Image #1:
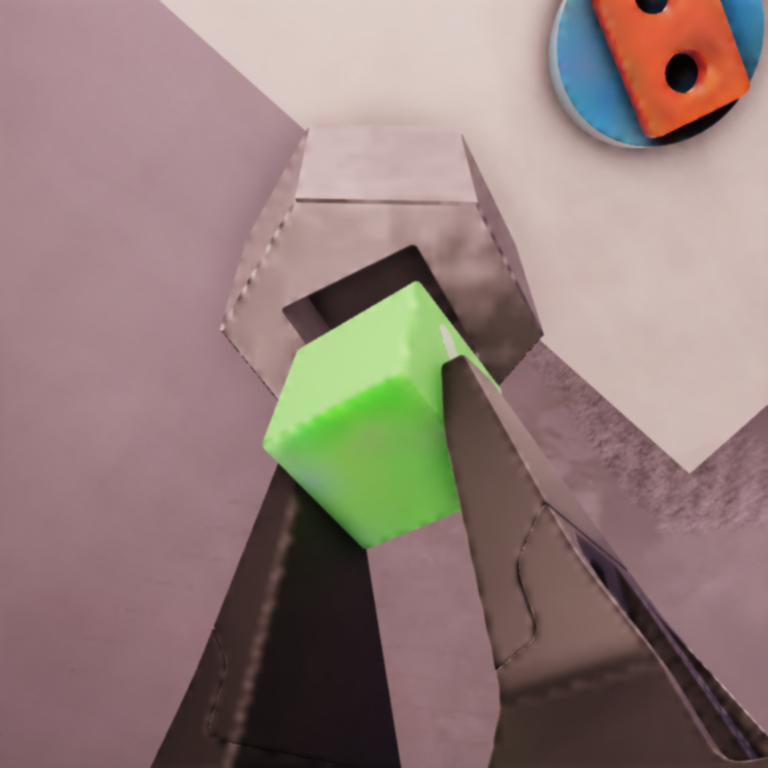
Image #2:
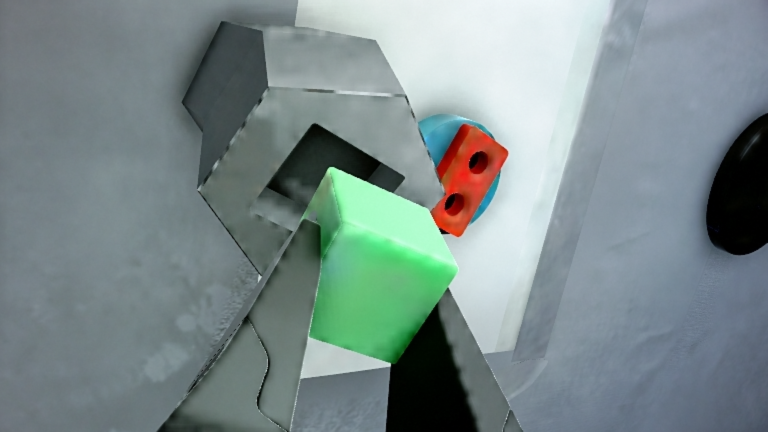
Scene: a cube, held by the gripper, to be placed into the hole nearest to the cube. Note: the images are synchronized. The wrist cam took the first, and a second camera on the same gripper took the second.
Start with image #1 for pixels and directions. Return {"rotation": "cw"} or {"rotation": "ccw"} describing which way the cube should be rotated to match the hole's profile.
{"rotation": "cw"}
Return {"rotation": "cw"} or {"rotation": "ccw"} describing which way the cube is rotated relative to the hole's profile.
{"rotation": "ccw"}
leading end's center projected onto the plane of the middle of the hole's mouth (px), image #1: (397, 319)
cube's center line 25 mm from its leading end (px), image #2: (369, 293)
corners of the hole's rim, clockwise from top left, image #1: (279, 309), (415, 242), (480, 357), (355, 411)
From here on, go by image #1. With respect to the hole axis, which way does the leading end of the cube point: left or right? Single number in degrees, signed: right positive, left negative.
7
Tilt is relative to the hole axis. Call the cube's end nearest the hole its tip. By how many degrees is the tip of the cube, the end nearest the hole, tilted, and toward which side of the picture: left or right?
7° to the right
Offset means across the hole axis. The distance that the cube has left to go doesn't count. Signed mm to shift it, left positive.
3 mm
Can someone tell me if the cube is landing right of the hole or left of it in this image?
It's landing right of it.
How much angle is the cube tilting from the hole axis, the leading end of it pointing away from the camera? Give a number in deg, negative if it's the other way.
2
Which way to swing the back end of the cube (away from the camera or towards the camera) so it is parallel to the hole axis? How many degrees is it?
away, 2 degrees
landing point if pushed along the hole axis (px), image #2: (344, 196)
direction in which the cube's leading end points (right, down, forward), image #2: [-0.17, -0.46, 0.87]
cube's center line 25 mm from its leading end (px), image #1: (382, 461)
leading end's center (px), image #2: (354, 233)
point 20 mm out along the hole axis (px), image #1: (383, 395)
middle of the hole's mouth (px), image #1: (382, 333)
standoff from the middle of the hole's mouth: 17 mm
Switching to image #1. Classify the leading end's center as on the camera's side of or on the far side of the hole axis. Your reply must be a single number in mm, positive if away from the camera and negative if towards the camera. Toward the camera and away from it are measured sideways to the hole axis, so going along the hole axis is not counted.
-3
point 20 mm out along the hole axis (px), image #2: (338, 239)
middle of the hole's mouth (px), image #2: (328, 193)
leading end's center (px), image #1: (399, 369)
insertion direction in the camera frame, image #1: [-0.01, -0.61, 0.79]
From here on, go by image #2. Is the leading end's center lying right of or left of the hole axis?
right
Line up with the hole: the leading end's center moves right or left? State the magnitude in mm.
left, 4 mm
